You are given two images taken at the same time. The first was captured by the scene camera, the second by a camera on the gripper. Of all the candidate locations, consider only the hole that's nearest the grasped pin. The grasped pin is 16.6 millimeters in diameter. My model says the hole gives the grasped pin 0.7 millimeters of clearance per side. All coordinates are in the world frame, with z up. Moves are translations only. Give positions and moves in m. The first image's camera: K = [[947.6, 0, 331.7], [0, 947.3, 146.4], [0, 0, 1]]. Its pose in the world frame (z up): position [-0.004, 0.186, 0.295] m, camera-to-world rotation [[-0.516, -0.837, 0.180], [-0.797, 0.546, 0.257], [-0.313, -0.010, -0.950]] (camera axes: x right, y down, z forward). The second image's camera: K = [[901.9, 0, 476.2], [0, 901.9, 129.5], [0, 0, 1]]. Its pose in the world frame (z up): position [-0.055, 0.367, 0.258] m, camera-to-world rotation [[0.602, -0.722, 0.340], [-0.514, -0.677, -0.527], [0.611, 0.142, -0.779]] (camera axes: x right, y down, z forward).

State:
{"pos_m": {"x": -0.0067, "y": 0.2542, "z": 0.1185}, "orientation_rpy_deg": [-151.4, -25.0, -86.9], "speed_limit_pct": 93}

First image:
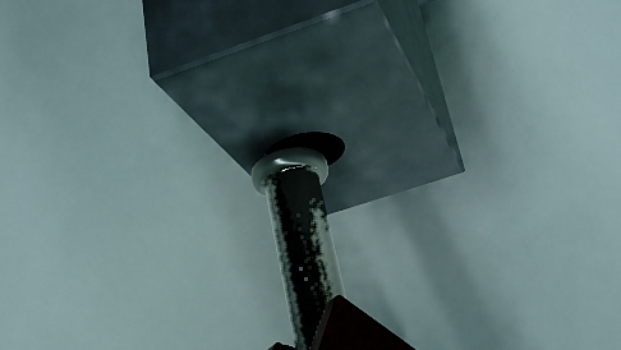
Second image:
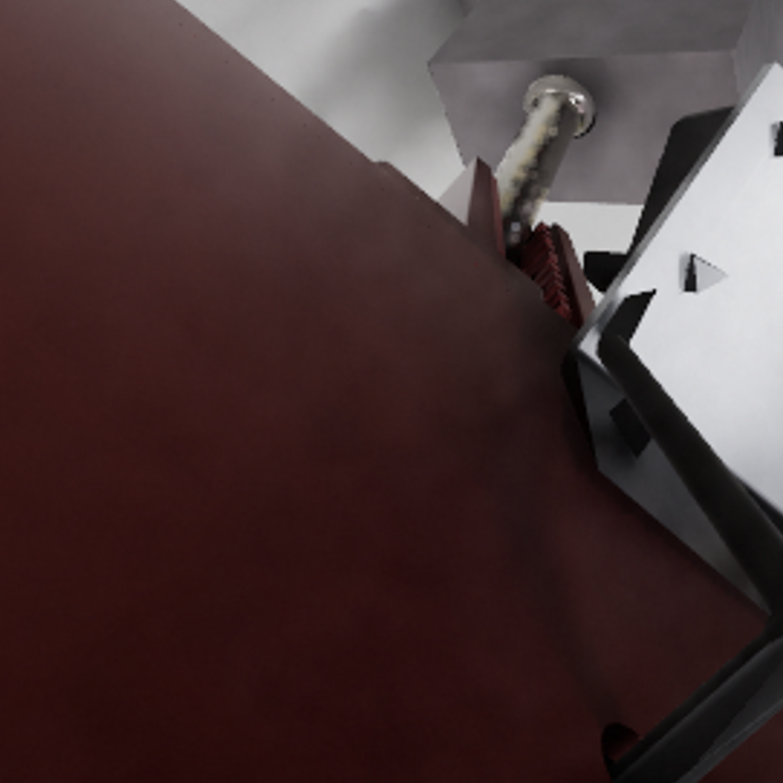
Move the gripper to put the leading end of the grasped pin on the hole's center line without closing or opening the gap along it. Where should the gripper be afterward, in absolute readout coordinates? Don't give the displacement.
{"x": -0.0084, "y": 0.2512, "z": 0.1163}
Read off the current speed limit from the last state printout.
93%
